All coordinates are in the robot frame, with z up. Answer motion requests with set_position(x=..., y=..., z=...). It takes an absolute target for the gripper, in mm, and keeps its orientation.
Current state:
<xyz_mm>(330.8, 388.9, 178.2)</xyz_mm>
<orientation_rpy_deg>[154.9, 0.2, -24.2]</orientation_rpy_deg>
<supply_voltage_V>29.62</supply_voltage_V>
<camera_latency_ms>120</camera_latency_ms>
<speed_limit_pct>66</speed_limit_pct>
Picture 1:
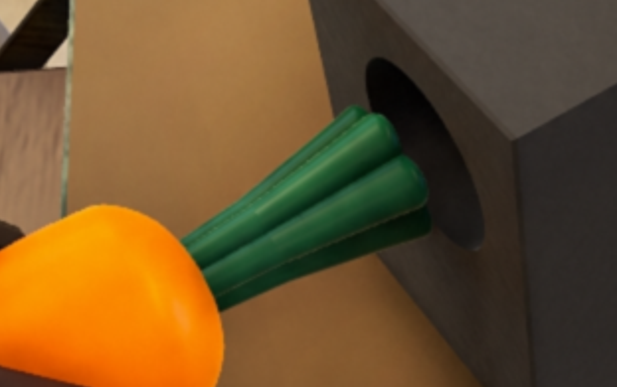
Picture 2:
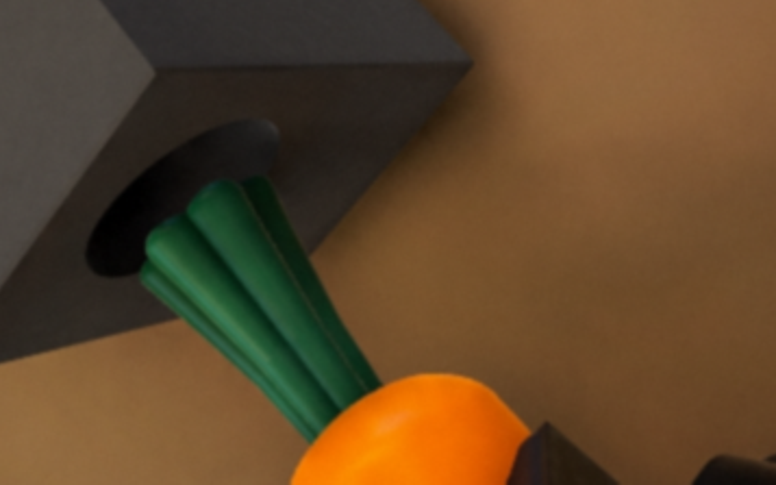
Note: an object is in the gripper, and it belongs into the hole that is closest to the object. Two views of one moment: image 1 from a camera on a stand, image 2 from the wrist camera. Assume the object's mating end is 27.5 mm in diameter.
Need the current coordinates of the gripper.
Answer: (330.8, 388.9, 178.2)
